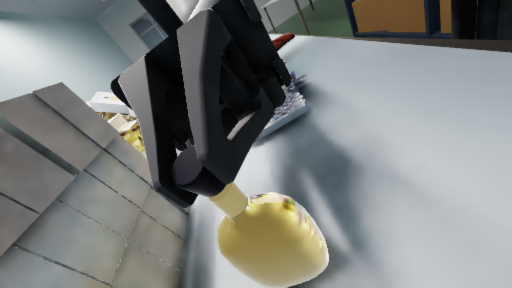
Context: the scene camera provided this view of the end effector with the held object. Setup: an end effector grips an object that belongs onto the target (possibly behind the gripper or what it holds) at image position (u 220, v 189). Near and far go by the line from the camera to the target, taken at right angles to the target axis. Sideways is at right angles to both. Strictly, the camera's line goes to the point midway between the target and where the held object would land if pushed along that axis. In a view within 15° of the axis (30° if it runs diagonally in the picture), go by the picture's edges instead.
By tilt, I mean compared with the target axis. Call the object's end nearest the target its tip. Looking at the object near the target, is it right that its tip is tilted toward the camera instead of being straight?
No
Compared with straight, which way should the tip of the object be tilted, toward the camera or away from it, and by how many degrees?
Toward the camera, 21°
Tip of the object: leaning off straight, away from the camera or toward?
Away
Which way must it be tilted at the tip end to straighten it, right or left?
left
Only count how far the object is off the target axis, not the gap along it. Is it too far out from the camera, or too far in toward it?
Too far in toward the camera, 1 mm.
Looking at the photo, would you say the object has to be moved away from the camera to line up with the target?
Yes
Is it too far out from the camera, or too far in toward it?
Too far in toward the camera, 1 mm.
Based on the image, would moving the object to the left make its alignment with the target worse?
No
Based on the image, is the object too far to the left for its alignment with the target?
No
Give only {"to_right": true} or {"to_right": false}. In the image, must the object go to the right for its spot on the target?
{"to_right": false}
